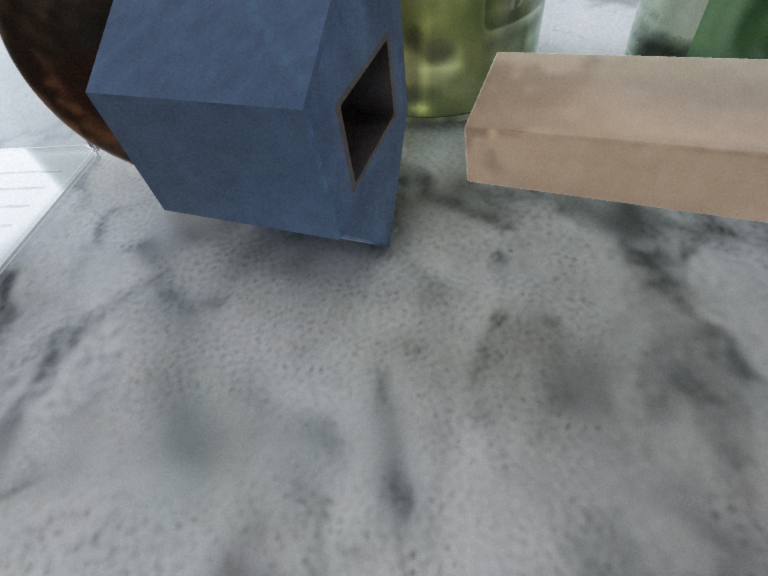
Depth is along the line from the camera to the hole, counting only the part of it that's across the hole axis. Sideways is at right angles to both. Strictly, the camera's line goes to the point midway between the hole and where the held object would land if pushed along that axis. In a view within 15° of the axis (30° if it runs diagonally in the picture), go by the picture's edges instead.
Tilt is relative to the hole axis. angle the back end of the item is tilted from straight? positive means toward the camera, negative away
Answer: +5°
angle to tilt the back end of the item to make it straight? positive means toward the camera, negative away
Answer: -5°
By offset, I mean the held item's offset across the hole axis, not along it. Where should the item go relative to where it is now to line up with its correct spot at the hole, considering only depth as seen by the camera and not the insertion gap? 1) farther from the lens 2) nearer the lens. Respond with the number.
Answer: 2
